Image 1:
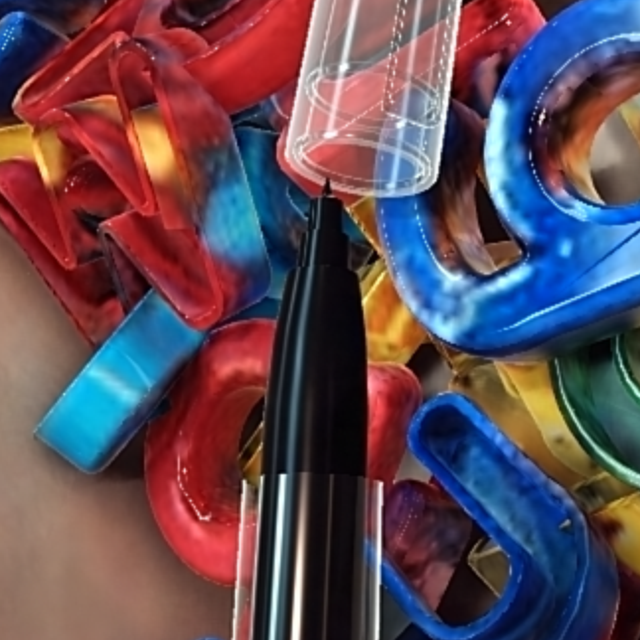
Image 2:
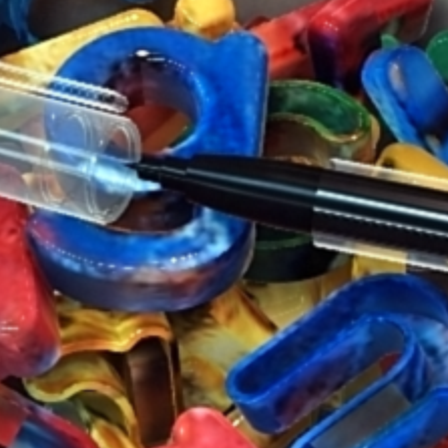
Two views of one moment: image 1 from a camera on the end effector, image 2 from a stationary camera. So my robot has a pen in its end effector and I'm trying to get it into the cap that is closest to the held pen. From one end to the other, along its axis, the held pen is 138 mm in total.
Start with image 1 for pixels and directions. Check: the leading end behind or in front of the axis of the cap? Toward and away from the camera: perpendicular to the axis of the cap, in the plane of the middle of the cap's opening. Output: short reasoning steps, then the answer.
Image 1: leading end at (327, 174), cap at (360, 169)
Image 2: leading end at (121, 163), cap at (116, 171)
Let g be the gap along the axis, d the offset away from image 1's camera, and s the offset to the right in image 1
s ≈ -2.1 mm
In image 1 it looks 0.7 mm out along the axis: 0.93 g + 0.36 d + 0.01 s = 0.7
In image 2 it looks -0.8 mm across the axis (down is positive): 0.95 d - 0.31 s = -0.8
Solving: g = 1.4 mm, d = -1.5 mm
Answer: In front
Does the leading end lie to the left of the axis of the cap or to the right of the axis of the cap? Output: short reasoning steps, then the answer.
Leading end at (327, 174), cap at (360, 169)
Gap along the axis ≈ 1.4 mm
Pushed straight in, it lands at (331, 155)
Its miss has a component of 31.6 px to the left
Scale that way ≈ 15.11 px/mm
Offset = 31.6 / 15.11 = 2.1 mm
Answer: Left
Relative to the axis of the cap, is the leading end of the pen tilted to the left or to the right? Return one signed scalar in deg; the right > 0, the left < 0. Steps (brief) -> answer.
Leading end at (327, 174)
20 mm back along its center line: (313, 487)
If it were straight, that would be at (272, 485)
The difference has a component of 40.7 px to the right
At about 17.04 px/mm, that's 40.7 / 17.04 = 2.4 mm
Its back end leans asin(2.4 / 20) = 7° that way, so its leading end points to the left
Answer: -7
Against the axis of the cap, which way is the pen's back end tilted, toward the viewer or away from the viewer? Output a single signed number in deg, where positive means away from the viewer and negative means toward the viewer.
-2
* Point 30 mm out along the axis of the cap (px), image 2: (411, 249)
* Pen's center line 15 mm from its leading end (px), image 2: (275, 193)
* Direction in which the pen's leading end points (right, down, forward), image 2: [-0.97, -0.20, 0.13]
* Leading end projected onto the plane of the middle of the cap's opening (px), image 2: (108, 160)
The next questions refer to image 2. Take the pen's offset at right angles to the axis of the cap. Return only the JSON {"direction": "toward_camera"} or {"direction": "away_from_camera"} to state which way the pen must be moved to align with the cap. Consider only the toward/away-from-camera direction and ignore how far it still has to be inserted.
{"direction": "away_from_camera"}
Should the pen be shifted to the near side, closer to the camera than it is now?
No
